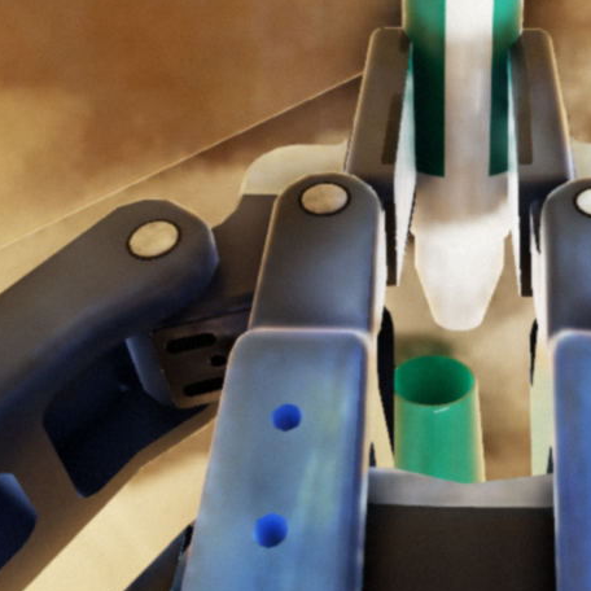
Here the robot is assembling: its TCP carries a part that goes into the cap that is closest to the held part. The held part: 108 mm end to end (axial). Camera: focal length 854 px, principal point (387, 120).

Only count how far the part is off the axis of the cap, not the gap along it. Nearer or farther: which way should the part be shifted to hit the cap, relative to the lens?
Farther

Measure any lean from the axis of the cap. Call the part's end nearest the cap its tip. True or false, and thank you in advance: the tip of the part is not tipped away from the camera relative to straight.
True

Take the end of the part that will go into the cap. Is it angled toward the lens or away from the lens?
Toward the lens

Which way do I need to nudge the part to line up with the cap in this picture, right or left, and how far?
Left, 4.7 mm
